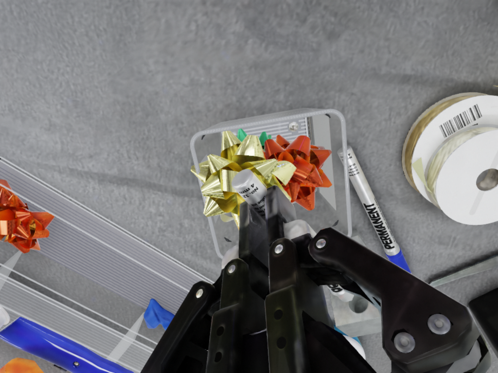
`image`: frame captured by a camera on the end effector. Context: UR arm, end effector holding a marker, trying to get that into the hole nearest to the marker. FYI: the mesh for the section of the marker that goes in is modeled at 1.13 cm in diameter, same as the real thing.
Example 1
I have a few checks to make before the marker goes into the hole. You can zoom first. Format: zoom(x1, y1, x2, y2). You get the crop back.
zoom(300, 240, 400, 340)
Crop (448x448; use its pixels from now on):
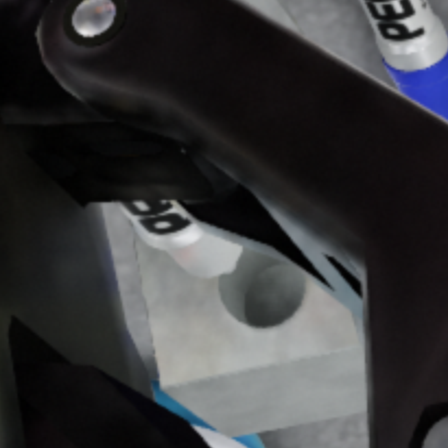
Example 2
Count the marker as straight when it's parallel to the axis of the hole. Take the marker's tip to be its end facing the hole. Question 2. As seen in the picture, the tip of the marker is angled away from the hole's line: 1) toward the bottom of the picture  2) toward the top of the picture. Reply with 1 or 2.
1
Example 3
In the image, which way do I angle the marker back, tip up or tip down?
Tip up
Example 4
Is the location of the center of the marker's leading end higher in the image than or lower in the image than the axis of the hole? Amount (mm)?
Higher, 1.9 mm
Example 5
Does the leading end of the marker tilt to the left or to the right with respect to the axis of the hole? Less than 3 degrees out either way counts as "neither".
neither
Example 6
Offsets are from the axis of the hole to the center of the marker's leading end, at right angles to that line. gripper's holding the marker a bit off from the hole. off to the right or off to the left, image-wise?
to the left
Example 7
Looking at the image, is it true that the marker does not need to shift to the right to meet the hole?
No
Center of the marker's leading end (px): (229, 267)
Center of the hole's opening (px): (261, 283)
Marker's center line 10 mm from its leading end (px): (204, 238)
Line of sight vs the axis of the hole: 25 degrees
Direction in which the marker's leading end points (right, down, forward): [0.57, 0.63, 0.53]
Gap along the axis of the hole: 4.5 mm
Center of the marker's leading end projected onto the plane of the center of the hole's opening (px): (239, 276)
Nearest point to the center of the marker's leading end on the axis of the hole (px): (251, 274)
